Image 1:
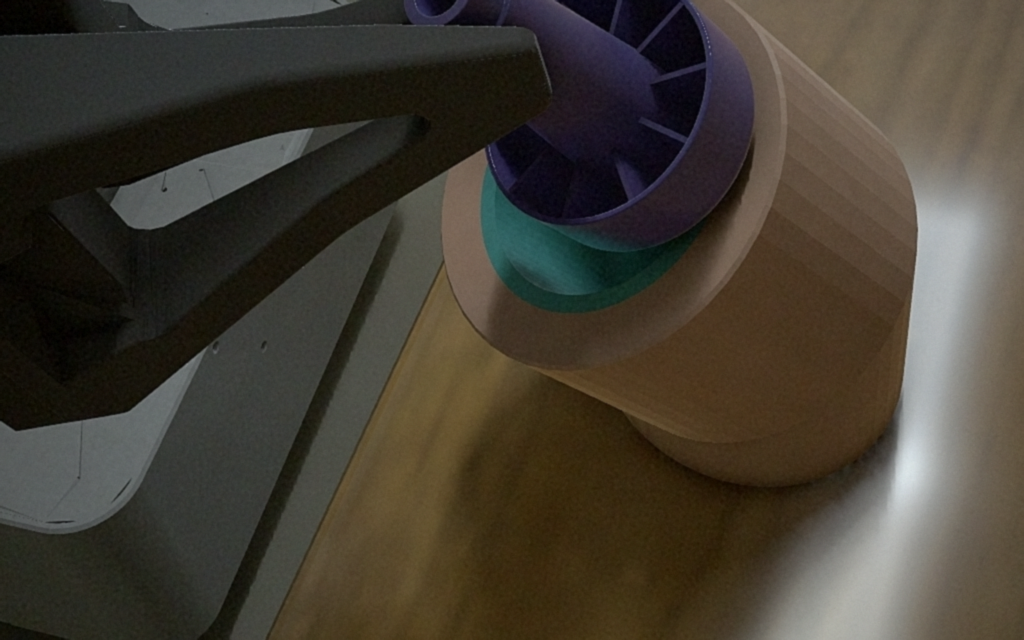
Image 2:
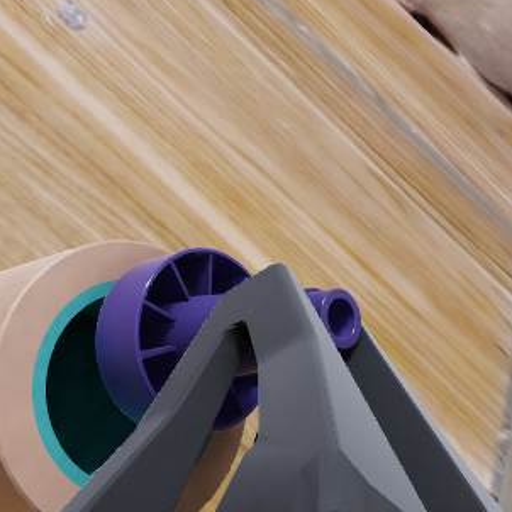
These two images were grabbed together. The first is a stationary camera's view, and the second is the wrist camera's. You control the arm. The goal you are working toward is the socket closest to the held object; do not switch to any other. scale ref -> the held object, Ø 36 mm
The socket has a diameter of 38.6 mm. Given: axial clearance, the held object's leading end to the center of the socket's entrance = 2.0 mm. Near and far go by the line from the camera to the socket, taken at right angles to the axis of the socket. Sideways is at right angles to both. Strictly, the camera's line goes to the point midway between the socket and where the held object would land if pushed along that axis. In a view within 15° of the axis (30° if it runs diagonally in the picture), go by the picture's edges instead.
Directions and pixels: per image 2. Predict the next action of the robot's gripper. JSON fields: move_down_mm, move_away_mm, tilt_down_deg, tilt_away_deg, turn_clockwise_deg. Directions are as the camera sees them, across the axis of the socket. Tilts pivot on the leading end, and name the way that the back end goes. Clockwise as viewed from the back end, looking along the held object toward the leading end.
{"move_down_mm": 7.8, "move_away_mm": -6.4, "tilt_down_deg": 0, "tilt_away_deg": -4, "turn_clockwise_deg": 0}
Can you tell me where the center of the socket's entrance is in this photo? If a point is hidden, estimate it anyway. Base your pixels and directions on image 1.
[599, 169]
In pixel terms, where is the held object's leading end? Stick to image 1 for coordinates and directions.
[649, 137]
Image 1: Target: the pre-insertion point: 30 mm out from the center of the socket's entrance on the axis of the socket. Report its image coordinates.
[470, 85]
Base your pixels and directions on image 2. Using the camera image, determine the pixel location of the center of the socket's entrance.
[133, 387]
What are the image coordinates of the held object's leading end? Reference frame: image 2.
[161, 345]
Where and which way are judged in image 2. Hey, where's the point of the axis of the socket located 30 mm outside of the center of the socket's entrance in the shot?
[223, 378]
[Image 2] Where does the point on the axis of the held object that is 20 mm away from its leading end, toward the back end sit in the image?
[225, 335]
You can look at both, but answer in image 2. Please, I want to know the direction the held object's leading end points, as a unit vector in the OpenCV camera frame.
[-0.72, 0.19, 0.67]
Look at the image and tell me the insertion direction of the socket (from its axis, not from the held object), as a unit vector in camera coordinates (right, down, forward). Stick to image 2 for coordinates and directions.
[-0.66, 0.19, 0.72]
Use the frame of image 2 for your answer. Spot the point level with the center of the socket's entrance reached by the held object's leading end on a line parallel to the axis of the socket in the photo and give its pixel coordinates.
[155, 346]
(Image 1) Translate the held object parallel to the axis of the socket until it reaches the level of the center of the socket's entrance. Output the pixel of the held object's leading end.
[657, 143]
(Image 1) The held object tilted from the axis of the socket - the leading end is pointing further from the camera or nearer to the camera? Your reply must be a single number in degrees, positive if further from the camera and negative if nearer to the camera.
4
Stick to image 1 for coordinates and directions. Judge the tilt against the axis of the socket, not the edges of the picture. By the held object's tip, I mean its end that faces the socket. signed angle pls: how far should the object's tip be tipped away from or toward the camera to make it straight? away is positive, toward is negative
-4°
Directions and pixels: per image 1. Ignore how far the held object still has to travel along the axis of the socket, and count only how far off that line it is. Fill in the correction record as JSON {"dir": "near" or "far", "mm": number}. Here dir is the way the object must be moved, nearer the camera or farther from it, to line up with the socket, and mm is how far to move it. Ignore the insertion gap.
{"dir": "far", "mm": 7}
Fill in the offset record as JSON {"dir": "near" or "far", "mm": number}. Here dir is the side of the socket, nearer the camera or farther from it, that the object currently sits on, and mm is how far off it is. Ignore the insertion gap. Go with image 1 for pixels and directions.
{"dir": "near", "mm": 7}
